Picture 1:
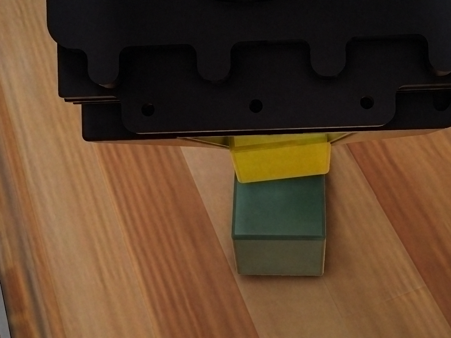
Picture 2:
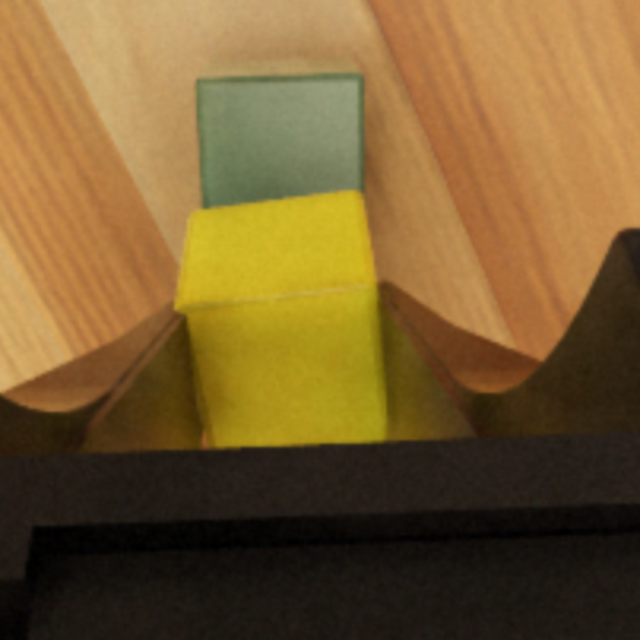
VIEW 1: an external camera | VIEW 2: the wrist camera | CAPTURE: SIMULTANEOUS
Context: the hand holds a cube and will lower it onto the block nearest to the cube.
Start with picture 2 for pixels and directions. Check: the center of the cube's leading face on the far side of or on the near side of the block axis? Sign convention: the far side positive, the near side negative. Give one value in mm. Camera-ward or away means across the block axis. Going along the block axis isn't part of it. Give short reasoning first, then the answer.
Picture 2: leading end at [287, 274], block at [284, 241]
Picture 1: leading end at [278, 135], block at [279, 157]
Let g be the gap along the axis, d the offset away from picture 2's camera, and s the offset to the right in picture 2
s ≈ 0.2 mm
In picture 2 it looks 5.6 mm out along the axis: 0.28 g + 0.96 d = 5.6
In picture 1 it looks 7.0 mm out along the axis: 0.56 g - 0.83 d - 0.03 s = 7.0
Solving: g = 14.8 mm, d = 1.5 mm
Final answer: +1.5
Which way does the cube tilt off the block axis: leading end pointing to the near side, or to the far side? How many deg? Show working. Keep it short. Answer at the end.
If it were straight, the cube would be seen about 18° from end-on
It's seen about 32° from end-on
Its rear end leans 32 - 18 = 14° to the far side, so its leading end points to the near side
Final answer: Near side, 14°
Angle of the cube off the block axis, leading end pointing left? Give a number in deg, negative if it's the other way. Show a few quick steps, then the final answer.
Leading end at [287, 274]
20 mm back along its center line: [288, 343]
If it were straight, that would be at [288, 315]
The difference has a component of 1.9 px left
At about 6.58 px/mm, that's 1.9 / 6.58 = 0.3 mm
Its rear end leans asin(0.3 / 20) = 1° that way, so its leading end points right
Final answer: -1
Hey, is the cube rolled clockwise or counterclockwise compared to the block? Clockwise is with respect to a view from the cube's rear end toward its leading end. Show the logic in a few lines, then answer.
Across its leading end, its midline runs from [204, 284] to [370, 264]
Matched to the block, that would run from [203, 276] to [371, 272]
So it's rolled about 6° counterclockwise
Final answer: Counterclockwise
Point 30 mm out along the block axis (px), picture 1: [276, 102]
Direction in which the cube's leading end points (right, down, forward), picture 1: [0.11, 0.33, 0.94]
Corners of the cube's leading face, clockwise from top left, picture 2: [188, 208], [361, 185], [379, 335], [219, 355]
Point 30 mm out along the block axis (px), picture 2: [286, 295]
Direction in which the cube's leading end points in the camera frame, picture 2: [-0.01, -0.49, 0.87]
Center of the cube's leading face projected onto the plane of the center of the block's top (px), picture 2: [286, 249]
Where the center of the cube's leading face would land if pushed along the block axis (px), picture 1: [279, 161]
